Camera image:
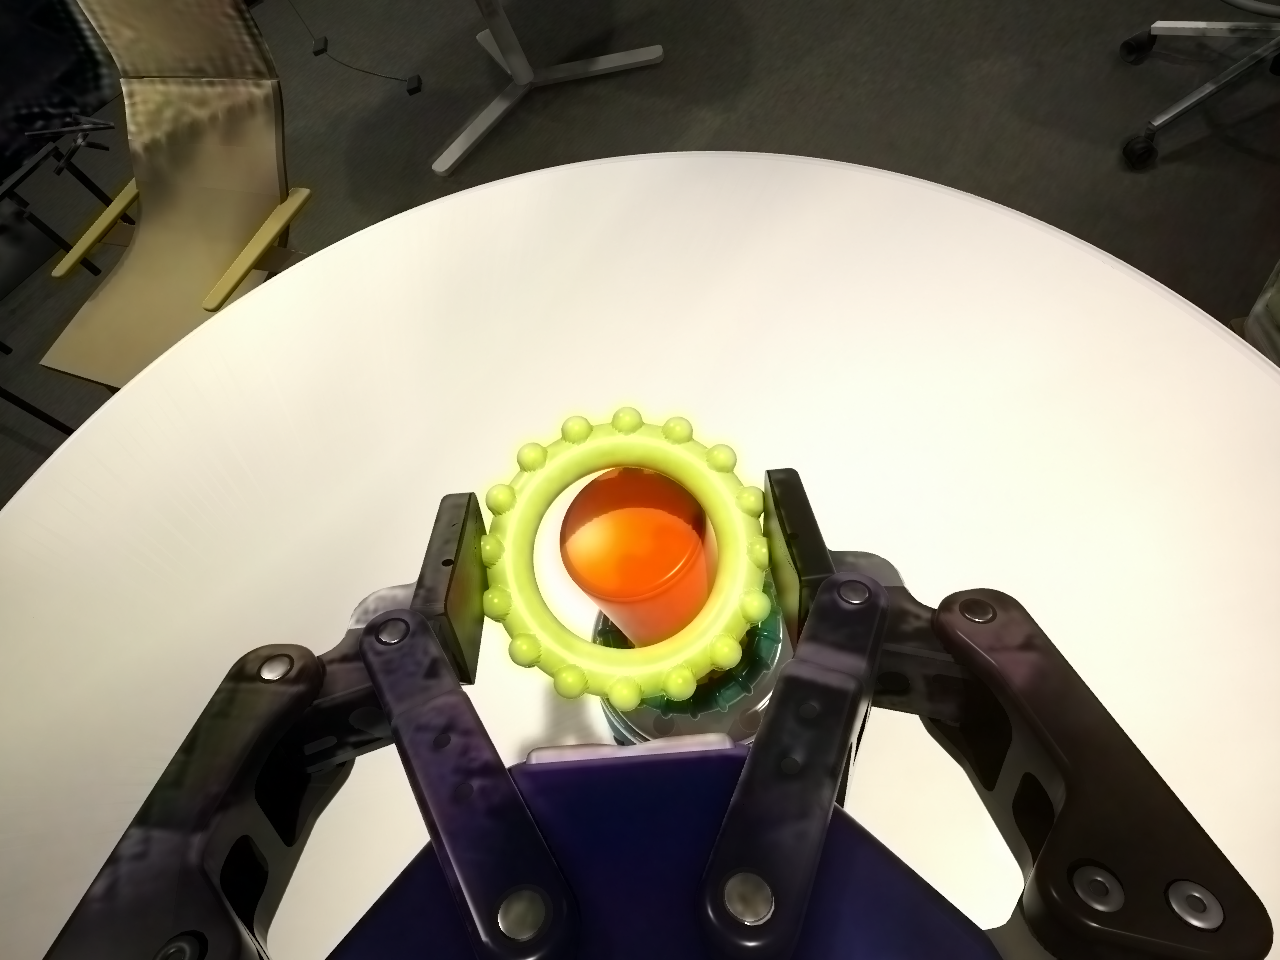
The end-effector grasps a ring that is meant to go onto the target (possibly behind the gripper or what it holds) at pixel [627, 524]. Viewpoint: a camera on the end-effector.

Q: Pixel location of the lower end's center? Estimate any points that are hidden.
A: (626, 560)
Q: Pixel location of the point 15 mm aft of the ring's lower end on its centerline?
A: (625, 550)
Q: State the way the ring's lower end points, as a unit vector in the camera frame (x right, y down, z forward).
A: [0.01, 0.24, 0.97]
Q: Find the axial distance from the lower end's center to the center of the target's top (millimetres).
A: 13.2 mm
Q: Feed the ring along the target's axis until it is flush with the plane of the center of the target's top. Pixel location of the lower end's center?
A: (642, 581)
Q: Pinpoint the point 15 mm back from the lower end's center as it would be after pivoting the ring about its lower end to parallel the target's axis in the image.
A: (606, 532)
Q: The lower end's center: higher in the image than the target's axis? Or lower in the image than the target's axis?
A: Lower
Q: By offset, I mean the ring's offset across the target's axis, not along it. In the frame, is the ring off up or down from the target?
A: down
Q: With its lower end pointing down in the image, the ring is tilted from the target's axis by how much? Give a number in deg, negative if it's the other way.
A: -16
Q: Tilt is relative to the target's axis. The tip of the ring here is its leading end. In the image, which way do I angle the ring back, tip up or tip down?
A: Tip down
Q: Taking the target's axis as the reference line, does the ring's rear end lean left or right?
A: Right
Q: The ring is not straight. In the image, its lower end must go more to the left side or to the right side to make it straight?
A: right
